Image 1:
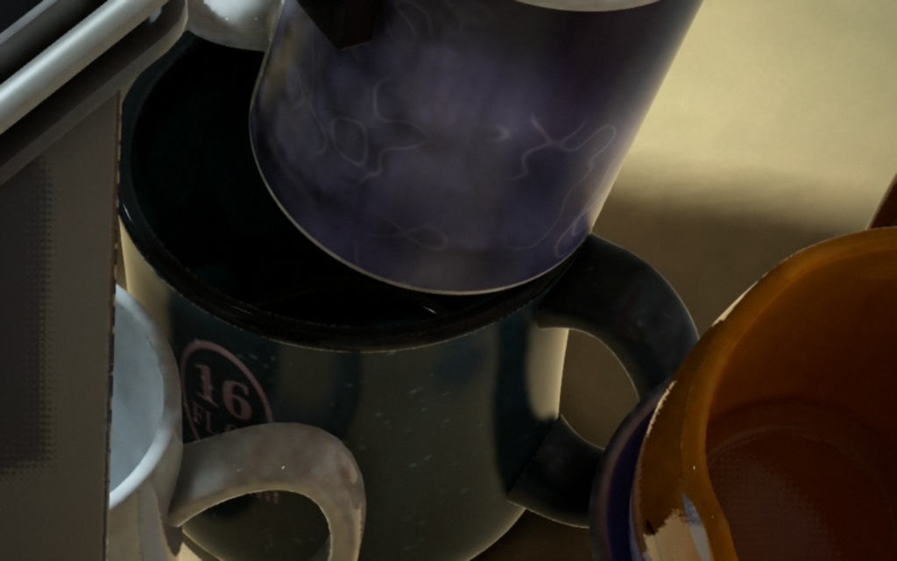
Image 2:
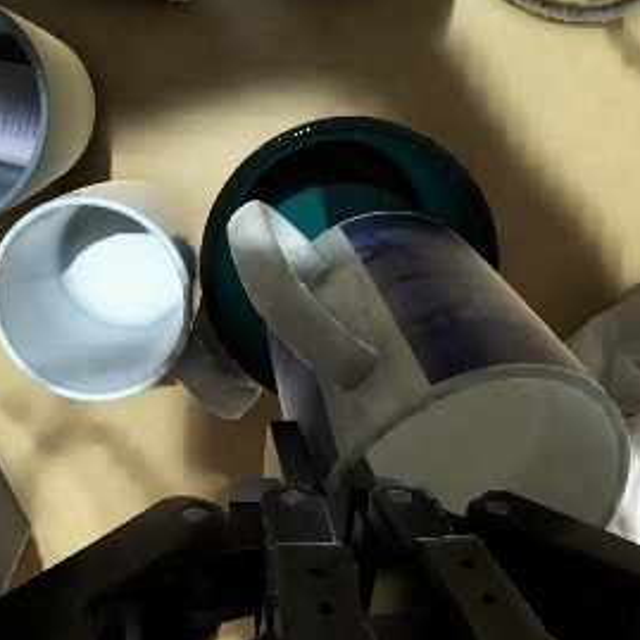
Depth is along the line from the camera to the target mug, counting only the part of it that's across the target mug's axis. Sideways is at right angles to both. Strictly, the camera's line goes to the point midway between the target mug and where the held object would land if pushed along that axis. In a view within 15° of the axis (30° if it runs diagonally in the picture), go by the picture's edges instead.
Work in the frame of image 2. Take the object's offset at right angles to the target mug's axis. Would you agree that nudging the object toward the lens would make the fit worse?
No
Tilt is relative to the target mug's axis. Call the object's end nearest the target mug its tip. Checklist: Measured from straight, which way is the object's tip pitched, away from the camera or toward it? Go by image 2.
The tip is pitched 12° toward the camera.
